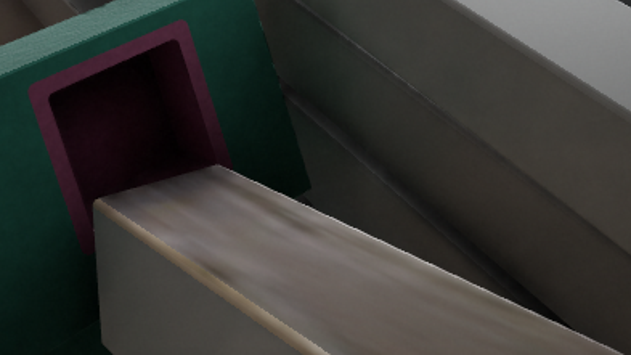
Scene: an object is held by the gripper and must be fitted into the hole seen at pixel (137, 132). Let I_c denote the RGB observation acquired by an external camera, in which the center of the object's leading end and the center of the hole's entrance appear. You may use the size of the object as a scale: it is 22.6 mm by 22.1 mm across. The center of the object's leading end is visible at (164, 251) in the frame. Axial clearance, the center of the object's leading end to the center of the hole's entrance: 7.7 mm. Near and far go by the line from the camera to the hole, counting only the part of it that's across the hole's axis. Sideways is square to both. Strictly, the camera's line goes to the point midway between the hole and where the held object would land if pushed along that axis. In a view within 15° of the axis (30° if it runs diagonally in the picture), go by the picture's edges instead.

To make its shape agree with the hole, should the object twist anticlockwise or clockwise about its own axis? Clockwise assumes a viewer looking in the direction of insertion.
anticlockwise

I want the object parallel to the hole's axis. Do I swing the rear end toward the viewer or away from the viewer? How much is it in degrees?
toward, 2°

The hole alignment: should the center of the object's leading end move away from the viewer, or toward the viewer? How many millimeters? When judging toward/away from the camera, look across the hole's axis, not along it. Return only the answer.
toward, 9.9 mm

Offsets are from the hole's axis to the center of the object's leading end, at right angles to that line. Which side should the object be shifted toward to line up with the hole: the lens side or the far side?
the lens side

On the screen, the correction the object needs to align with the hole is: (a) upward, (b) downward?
(a) upward

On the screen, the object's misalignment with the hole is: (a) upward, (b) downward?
(b) downward

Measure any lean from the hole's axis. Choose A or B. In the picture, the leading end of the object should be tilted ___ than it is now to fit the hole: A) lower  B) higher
A

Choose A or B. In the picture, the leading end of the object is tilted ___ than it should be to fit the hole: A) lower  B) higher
B
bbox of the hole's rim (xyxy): [46, 37, 218, 234]
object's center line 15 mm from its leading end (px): (210, 283)
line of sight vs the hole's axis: 25°
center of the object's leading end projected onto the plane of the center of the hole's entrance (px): (144, 239)
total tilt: 4°
